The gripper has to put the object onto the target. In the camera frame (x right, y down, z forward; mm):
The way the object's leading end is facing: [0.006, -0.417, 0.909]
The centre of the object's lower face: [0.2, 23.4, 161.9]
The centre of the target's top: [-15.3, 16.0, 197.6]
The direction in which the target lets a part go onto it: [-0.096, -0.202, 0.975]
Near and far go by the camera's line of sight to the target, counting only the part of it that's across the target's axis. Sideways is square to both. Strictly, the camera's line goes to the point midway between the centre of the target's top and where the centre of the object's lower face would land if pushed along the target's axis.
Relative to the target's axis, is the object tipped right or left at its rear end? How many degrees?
8° left

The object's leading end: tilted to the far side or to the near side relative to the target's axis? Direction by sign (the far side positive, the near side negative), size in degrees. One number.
-12

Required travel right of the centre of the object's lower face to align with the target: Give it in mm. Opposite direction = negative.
-12
